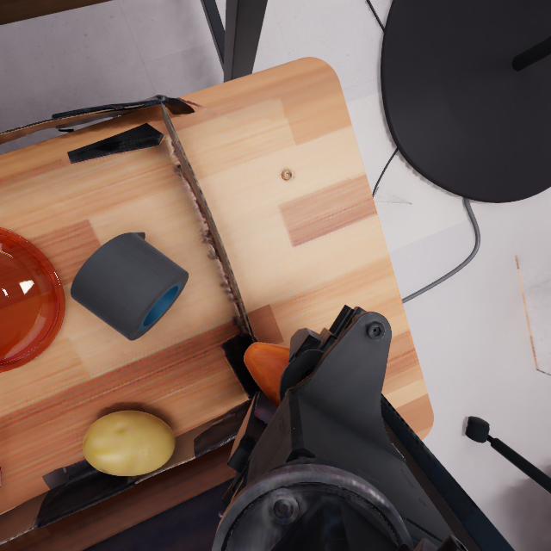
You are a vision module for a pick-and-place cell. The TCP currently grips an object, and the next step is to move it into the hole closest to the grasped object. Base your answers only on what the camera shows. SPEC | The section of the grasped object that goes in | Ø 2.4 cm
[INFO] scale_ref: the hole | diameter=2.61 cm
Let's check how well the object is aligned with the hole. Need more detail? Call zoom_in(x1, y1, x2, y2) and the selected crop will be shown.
zoom_in(70, 150, 320, 400)
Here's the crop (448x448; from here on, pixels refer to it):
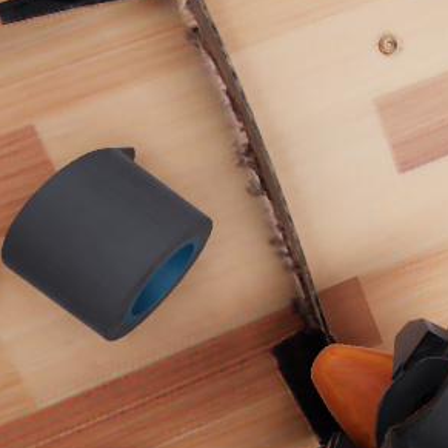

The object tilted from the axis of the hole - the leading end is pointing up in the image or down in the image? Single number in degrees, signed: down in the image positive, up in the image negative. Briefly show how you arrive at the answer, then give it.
Leading end at (316, 357)
20 mm back along its center line: (372, 394)
If it were straight, that would be at (370, 396)
The difference has a component of 3.0 px up in the image
At about 3.46 px/mm, that's 3.0 / 3.46 = 0.9 mm
Its rear end leans asin(0.9 / 20) = 3° that way, so its leading end points down in the image
So: 3

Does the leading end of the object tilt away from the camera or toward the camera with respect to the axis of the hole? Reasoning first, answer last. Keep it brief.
If it were straight, the object would be seen about 95° from end-on
It's seen about 92° from end-on
Its rear end leans 95 - 92 = 3° toward the camera, so its leading end points away from the camera
So: Away

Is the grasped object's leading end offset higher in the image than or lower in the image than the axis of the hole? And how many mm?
8.0 mm higher
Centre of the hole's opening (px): (164, 279)
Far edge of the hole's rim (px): (171, 283)
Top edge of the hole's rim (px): (193, 244)
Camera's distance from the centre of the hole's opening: 17.0 cm
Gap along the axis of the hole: 49.9 mm
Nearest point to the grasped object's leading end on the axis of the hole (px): (300, 379)
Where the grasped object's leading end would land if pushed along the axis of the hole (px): (181, 257)
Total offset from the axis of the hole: 8.1 mm
